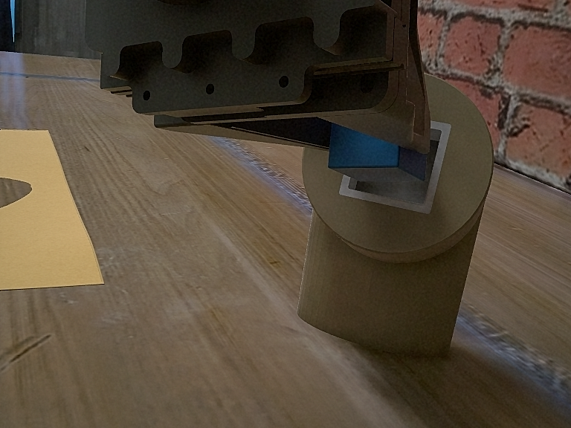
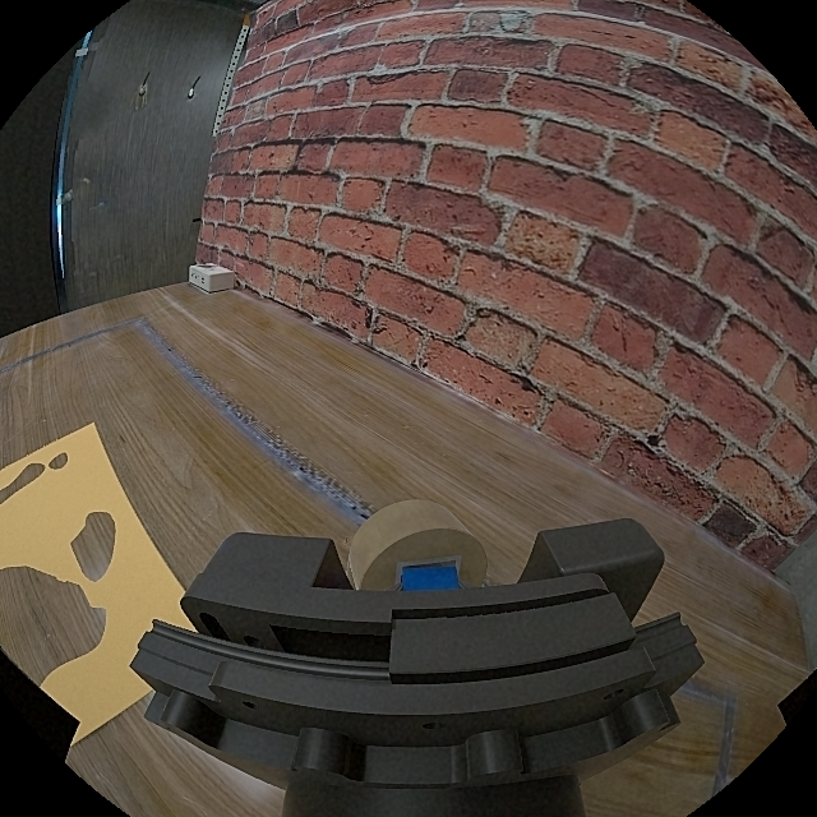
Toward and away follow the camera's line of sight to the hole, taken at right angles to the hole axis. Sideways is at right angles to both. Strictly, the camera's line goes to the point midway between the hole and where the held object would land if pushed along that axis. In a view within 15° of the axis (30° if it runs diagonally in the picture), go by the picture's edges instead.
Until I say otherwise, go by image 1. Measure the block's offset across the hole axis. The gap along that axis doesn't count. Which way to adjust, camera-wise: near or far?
Near.

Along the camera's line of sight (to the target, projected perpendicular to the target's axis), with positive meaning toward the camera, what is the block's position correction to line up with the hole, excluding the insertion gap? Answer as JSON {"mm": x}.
{"mm": 3.2}

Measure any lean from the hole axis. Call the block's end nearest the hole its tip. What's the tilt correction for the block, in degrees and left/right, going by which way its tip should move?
18° left

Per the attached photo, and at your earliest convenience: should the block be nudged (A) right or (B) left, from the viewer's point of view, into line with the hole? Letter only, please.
B

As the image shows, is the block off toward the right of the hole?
Yes

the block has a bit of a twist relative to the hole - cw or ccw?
ccw

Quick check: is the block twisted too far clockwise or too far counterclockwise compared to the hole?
counterclockwise
